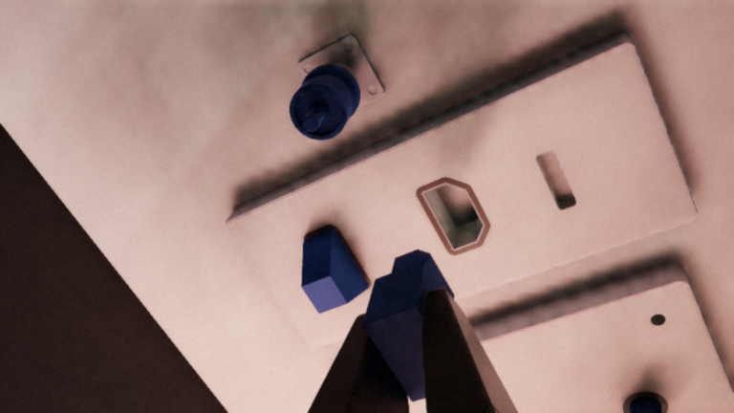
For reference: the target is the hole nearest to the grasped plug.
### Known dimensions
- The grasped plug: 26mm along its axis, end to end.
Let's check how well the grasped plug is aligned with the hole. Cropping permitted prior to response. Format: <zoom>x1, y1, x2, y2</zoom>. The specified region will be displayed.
<zoom>290, 130, 570, 410</zoom>
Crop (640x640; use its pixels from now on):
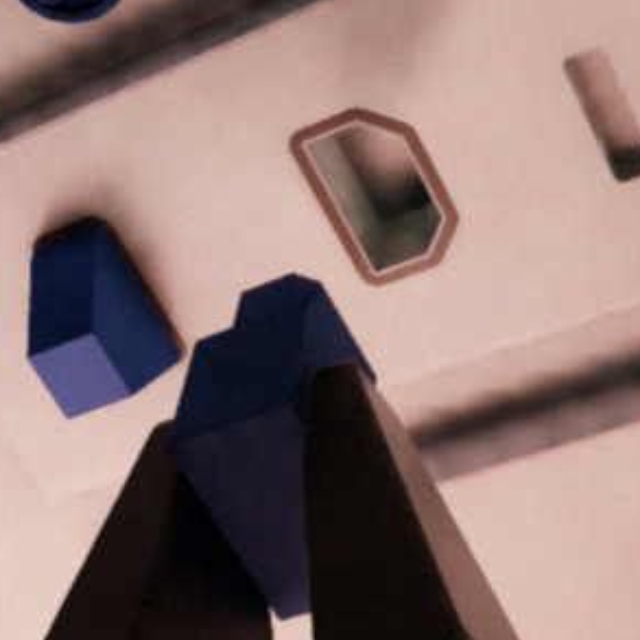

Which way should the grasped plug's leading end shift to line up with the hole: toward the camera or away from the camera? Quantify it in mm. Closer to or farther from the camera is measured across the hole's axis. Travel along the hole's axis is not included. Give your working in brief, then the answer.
Leading end at (313, 342), hole at (381, 194)
Gap along the axis ≈ 27.5 mm
Pushed straight in, it lands at (334, 210)
Its miss has a component of 22.0 px away from the camera
Scale that way ≈ 7.51 px/mm
Offset = 22.0 / 7.51 = 2.9 mm
So: toward, 2.9 mm

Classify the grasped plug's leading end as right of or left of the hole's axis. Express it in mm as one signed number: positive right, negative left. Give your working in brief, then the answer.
Leading end at (313, 342), hole at (381, 194)
Gap along the axis ≈ 27.5 mm
Pushed straight in, it lands at (334, 210)
Its miss has a component of 43.9 px left
Scale that way ≈ 8.65 px/mm
Offset = 43.9 / 8.65 = 5.1 mm
So: -5.1

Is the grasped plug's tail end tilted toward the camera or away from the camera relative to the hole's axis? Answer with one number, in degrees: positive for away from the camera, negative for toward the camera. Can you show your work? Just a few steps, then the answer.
If it were straight, the grasped plug would be seen about 35° from end-on
It's seen about 36° from end-on
Its tail end leans 36 - 35 = 1° away from the camera, so its leading end points toward the camera
So: 1
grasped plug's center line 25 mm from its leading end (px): (286, 509)
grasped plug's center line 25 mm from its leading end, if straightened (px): (288, 506)
